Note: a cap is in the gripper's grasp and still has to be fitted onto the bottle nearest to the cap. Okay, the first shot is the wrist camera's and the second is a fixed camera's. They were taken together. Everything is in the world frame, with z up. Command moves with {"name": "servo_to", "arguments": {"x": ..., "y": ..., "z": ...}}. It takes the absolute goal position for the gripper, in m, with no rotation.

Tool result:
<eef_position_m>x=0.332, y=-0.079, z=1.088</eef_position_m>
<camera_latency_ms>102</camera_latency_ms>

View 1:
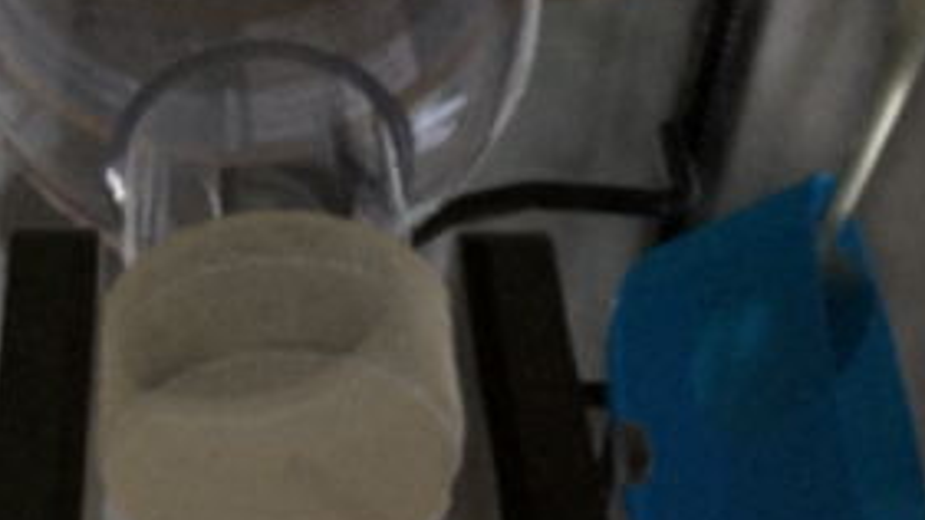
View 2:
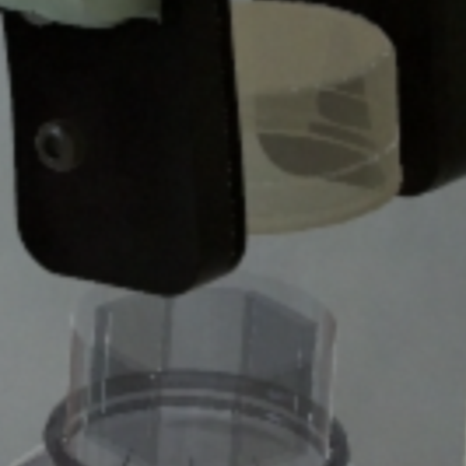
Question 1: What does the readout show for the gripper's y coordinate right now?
-0.079 m
